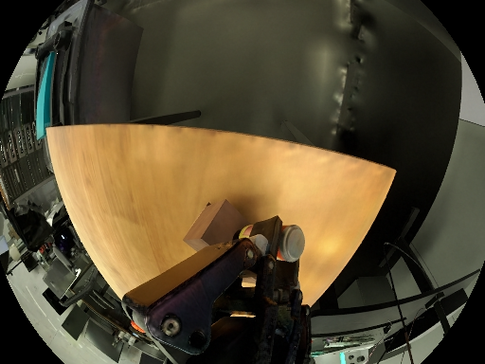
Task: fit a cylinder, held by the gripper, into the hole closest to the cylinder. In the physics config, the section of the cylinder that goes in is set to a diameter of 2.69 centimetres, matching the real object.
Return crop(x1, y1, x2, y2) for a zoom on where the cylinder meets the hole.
crop(220, 170, 340, 290)
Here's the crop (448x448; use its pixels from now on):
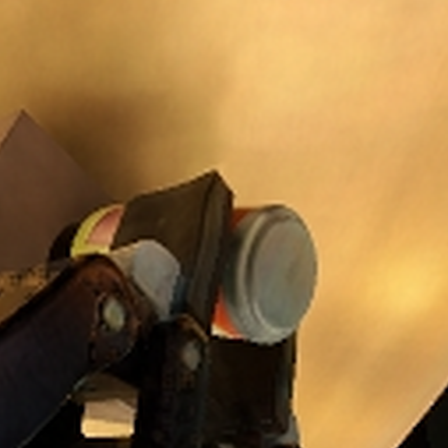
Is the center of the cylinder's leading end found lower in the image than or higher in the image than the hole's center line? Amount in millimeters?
higher, 4 mm
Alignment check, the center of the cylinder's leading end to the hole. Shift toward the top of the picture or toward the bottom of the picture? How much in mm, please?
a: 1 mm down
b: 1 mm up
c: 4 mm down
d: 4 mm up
c
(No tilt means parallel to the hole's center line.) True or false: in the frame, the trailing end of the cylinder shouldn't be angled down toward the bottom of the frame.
True
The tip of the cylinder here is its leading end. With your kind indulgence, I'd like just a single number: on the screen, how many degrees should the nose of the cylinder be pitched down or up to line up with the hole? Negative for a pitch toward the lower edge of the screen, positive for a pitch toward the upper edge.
-8°
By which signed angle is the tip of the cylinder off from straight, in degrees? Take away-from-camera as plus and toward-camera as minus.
+4°
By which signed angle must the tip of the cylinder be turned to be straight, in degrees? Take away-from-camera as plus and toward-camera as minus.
-4°
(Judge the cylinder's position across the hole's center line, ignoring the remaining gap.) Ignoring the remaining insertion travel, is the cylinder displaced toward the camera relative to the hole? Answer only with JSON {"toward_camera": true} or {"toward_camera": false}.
{"toward_camera": false}
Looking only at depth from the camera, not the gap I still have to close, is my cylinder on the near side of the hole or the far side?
It's on the far side.
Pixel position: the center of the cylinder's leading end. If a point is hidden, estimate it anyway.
(111, 260)
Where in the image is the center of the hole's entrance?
(92, 276)
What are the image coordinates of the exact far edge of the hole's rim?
(133, 272)
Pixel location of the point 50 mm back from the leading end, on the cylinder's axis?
(284, 275)
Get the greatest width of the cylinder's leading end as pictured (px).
108 px
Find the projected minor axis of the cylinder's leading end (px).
83 px
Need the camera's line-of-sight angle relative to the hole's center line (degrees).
43 degrees
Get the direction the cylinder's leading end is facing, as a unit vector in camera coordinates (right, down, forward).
[-0.62, 0.17, 0.76]
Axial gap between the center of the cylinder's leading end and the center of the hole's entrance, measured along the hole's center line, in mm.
3 mm
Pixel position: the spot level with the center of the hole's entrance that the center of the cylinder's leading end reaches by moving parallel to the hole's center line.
(103, 261)
